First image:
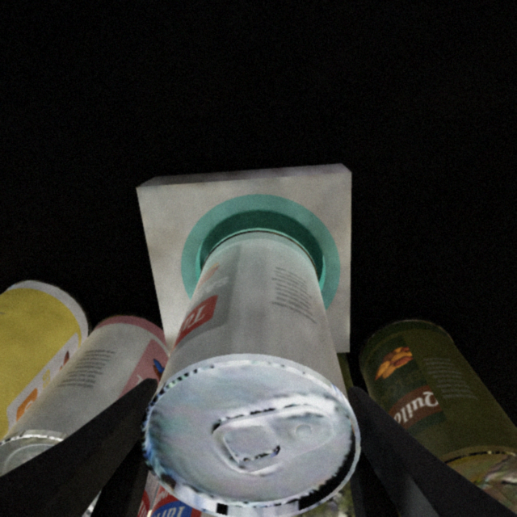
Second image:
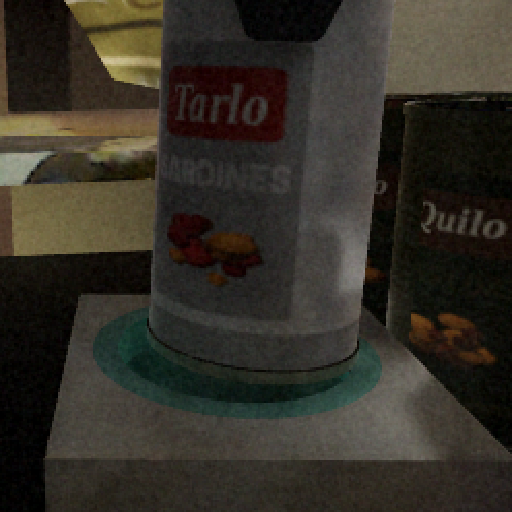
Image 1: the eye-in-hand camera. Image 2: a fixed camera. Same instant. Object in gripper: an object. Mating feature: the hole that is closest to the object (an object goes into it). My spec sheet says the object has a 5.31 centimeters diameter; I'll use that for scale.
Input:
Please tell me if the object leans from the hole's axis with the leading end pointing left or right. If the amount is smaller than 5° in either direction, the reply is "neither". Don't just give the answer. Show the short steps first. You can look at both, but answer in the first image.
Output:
Leading end at [259, 283]
50 mm back along its center line: [255, 352]
If it were straight, that would be at [251, 348]
The difference has a component of 4.2 px right
At about 3.02 px/mm, that's 4.2 / 3.02 = 1.4 mm
Its tail end leans asin(1.4 / 50) = 2° that way, so its leading end points left
So: neither
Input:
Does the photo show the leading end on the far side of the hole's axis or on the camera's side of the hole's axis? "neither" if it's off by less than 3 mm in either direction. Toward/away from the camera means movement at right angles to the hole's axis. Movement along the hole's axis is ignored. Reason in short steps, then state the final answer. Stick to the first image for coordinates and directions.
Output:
The first image: leading end at [259, 283], hole at [259, 273]
The second image: leading end at [249, 338], hole at [232, 346]
Let g be the gap along the axis, d the offset away from the first image's camera, and s the offset to the right in the first image
s ≈ 0.2 mm
In the first image it looks 4.9 mm out along the axis: 0.4 g + 0.91 d = 4.9
In the second image it looks 2.3 mm out along the axis: 0.92 g - 0.01 d + 0.4 s = 2.3
Solving: g = 2.5 mm, d = 4.3 mm
So: Far side
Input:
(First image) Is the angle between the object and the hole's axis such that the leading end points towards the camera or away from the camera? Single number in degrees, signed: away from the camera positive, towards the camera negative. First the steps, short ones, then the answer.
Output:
Leading end at [259, 283]
50 mm back along its center line: [255, 352]
If it were straight, that would be at [251, 348]
The difference has a component of 3.8 px away from the camera
At about 2.54 px/mm, that's 3.8 / 2.54 = 1.5 mm
Its tail end leans asin(1.5 / 50) = 2° that way, so its leading end points towards the camera
So: -2
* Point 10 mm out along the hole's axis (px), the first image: [258, 282]
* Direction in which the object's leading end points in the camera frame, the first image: [0.03, -0.40, 0.92]
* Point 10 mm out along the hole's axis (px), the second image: [233, 309]
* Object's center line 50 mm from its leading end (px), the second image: [264, 143]
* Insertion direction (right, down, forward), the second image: [0.00, 0.98, 0.22]
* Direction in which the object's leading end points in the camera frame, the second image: [-0.03, 0.98, 0.20]
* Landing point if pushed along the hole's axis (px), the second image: [248, 347]
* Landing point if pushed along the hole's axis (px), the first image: [259, 281]
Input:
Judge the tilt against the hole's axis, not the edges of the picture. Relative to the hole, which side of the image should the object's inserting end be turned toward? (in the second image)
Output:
Right
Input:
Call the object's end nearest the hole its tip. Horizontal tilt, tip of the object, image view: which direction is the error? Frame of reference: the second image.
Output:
Left
